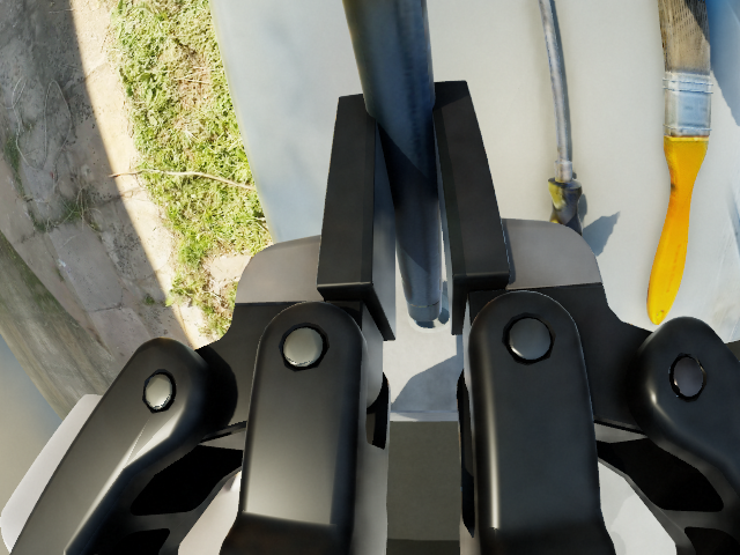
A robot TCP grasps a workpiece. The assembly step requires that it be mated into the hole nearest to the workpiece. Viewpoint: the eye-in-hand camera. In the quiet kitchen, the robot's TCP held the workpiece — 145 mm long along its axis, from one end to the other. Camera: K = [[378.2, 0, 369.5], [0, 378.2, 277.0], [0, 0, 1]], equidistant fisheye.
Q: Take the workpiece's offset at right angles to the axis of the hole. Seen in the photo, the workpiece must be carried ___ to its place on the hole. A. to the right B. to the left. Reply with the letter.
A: A

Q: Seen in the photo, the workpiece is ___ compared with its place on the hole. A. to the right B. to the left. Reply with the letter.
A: B

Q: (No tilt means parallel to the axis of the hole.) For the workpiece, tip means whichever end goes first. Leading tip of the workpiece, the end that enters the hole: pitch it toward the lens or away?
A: Away

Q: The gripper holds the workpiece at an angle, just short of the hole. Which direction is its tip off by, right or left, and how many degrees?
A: Left, 4 degrees
